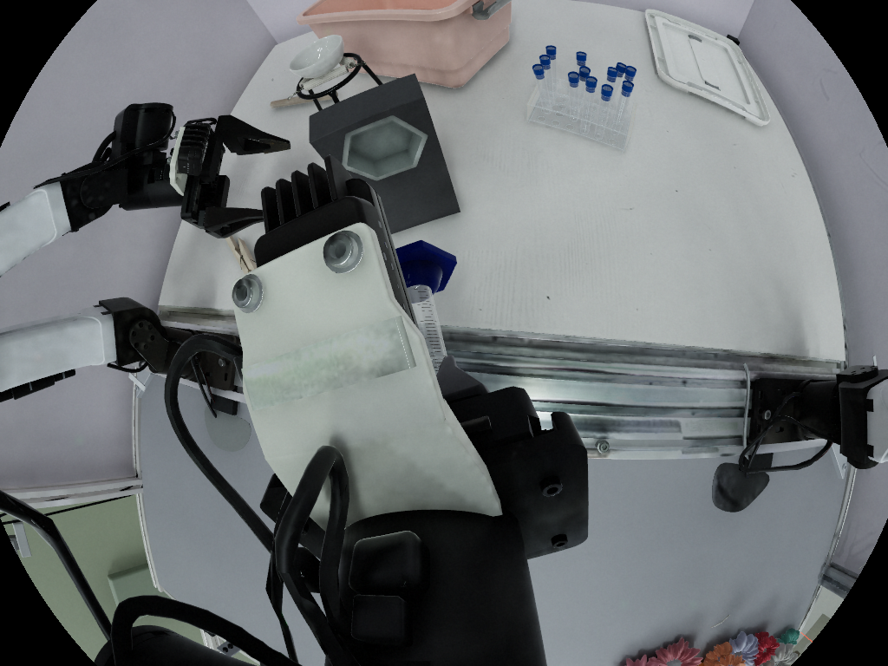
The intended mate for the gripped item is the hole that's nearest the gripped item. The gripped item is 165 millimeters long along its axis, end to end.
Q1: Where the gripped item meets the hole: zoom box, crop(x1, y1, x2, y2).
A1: crop(270, 40, 590, 360)
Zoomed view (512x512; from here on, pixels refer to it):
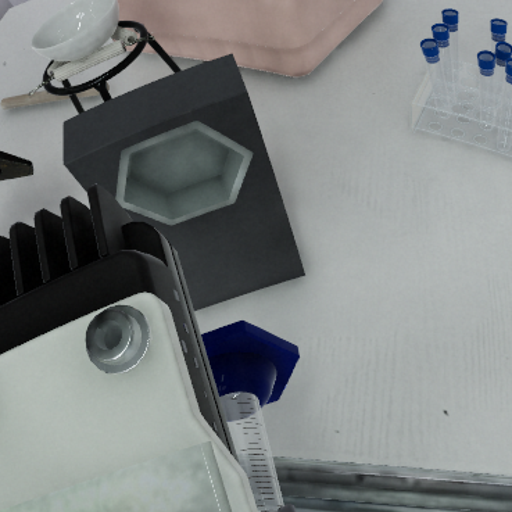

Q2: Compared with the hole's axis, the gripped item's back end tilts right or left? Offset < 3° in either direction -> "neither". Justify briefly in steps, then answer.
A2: Leading end at (226, 370)
30 mm back along its center line: (240, 435)
If it were straight, that would be at (242, 441)
The difference has a component of 1.4 px left
At about 2.69 px/mm, that's 1.4 / 2.69 = 0.5 mm
Its back end leans asin(0.5 / 30) = 1° that way, so its leading end points right
Answer: neither

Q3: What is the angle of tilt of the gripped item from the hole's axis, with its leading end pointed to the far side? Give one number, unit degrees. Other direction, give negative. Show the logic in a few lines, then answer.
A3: If it were straight, the gripped item would be seen about 66° from end-on
It's seen about 54° from end-on
Its back end leans 66 - 54 = 12° to the near side, so its leading end points to the far side
Answer: 12

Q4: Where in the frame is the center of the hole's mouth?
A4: (182, 177)

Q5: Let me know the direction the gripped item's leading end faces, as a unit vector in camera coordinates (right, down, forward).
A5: [-0.22, -0.89, 0.40]

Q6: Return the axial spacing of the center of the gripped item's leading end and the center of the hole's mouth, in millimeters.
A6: 109.3

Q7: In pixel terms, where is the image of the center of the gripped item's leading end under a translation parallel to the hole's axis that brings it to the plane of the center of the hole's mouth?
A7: (183, 177)
